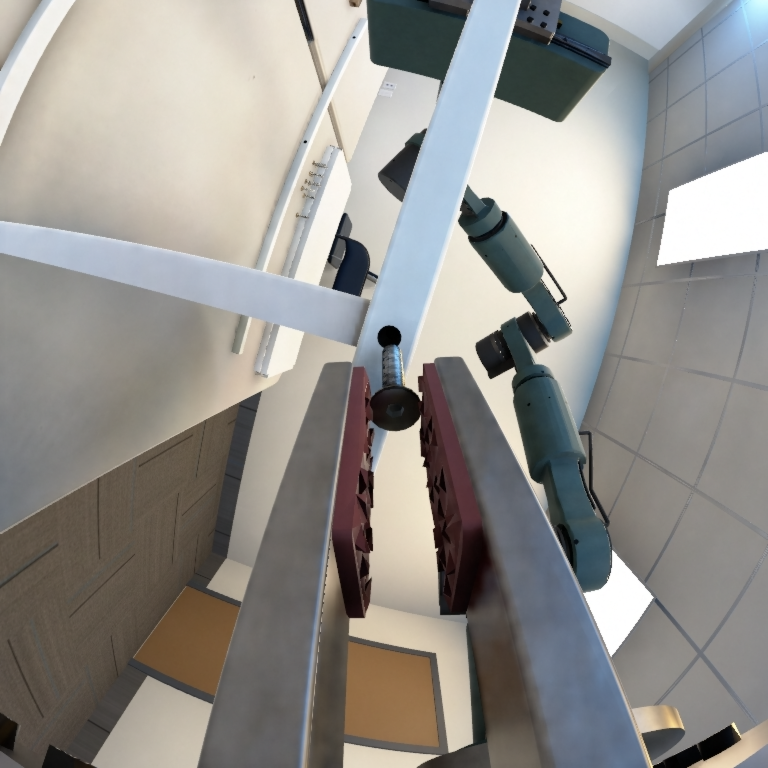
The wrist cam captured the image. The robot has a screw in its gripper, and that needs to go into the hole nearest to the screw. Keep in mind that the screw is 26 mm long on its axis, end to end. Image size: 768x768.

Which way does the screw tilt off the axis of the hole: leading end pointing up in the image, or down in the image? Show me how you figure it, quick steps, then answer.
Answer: Leading end at (391, 352)
20 mm back along its center line: (394, 394)
If it were straight, that would be at (391, 361)
The difference has a component of 33.8 px down in the image
At about 4.96 px/mm, that's 33.8 / 4.96 = 6.8 mm
Its rear end leans asin(6.8 / 20) = 20° that way, so its leading end points up in the image
Answer: up
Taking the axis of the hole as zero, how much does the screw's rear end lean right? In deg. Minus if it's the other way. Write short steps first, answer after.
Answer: Leading end at (391, 352)
20 mm back along its center line: (394, 394)
If it were straight, that would be at (391, 361)
The difference has a component of 3.2 px right
At about 5.02 px/mm, that's 3.2 / 5.02 = 0.6 mm
Its rear end leans asin(0.6 / 20) = 2° that way, so its leading end points left
Answer: 2
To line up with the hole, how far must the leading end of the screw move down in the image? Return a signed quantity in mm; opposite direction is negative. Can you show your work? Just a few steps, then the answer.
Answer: Leading end at (391, 352), hole at (389, 337)
Gap along the axis ≈ 7.4 mm
Pushed straight in, it lands at (392, 349)
Its miss has a component of 12.3 px down in the image
Scale that way ≈ 3.76 px/mm
Offset = 12.3 / 3.76 = 3.3 mm
Answer: -3.3
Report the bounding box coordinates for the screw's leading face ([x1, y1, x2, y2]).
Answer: [382, 343, 401, 360]
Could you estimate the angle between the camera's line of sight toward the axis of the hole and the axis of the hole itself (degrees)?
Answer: 3°
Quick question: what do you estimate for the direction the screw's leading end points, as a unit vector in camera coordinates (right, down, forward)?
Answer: [-0.01, -0.50, 0.87]
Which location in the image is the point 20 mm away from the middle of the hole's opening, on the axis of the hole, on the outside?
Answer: (388, 342)
